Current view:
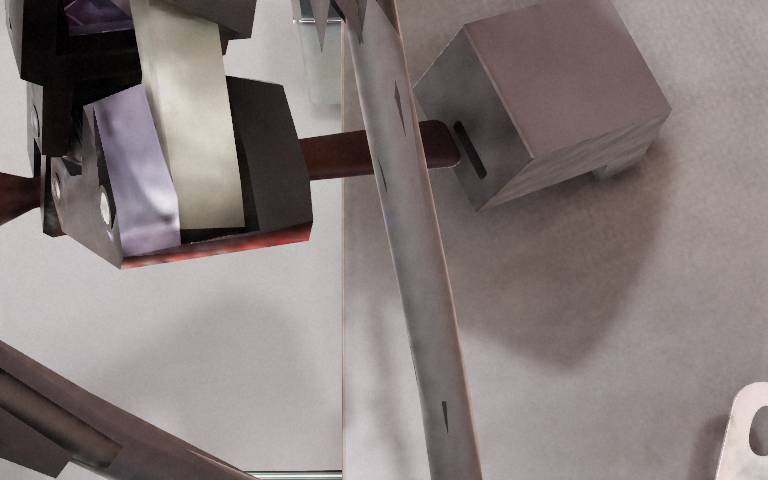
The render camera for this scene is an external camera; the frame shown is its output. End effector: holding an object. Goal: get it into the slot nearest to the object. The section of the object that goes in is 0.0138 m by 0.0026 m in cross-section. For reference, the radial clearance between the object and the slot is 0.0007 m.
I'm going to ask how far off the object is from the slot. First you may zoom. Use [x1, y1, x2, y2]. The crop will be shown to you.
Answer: [310, 10, 580, 280]
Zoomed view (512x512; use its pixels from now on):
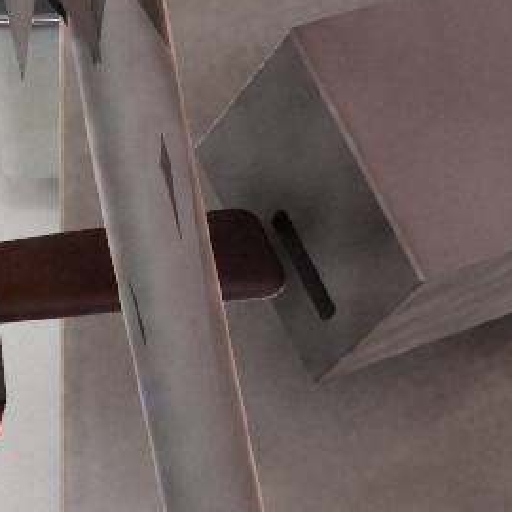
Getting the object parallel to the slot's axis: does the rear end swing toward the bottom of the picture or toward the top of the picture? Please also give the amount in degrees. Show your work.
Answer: Leading end at [272, 249]
30 mm back along its center line: [49, 277]
If it were straight, that would be at [70, 315]
The difference has a component of 43.2 px toward the top of the picture
At about 8.42 px/mm, that's 43.2 / 8.42 = 5.1 mm
Its rear end leans asin(5.1 / 30) = 10° that way, so its leading end points toward the bottom of the picture
So: down, 10 degrees
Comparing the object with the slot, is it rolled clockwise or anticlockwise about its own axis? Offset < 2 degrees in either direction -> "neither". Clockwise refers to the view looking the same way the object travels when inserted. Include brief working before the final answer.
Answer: Across its leading end, its midline runs from [252, 212] to [291, 288]
Matched to the slot, that would run from [257, 203] to [286, 296]
So it's rolled about 16° anticlockwise
So: anticlockwise
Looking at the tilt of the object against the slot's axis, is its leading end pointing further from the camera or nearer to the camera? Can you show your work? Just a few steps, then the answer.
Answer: If it were straight, the object would be seen about 57° from end-on
It's seen about 63° from end-on
Its rear end leans 63 - 57 = 6° further from the camera, so its leading end points nearer to the camera
So: nearer
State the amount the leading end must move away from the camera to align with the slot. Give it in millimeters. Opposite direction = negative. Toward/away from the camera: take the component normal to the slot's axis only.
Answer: -1.6
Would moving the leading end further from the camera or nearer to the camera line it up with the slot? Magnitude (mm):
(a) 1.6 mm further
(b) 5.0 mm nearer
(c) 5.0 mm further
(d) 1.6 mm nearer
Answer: d
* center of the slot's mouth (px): [303, 265]
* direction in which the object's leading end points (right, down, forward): [0.91, -0.14, 0.39]
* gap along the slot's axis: 2.6 mm
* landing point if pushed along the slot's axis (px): [288, 244]
